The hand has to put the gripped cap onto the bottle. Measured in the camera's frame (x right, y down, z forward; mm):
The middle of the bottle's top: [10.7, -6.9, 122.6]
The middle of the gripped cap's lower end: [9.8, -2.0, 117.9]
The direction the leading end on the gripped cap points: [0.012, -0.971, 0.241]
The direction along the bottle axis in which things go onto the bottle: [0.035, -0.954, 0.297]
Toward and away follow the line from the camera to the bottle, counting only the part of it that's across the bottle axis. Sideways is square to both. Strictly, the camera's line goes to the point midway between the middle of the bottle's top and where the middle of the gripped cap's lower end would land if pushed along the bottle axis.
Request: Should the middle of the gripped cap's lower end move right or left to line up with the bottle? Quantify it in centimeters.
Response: 0.05 cm right

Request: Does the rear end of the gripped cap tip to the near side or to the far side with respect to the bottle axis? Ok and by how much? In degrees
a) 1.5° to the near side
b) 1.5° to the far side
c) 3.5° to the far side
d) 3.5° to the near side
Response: c

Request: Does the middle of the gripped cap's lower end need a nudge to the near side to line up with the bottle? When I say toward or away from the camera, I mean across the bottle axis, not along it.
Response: No

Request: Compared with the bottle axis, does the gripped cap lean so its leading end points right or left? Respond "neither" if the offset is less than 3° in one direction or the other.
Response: neither
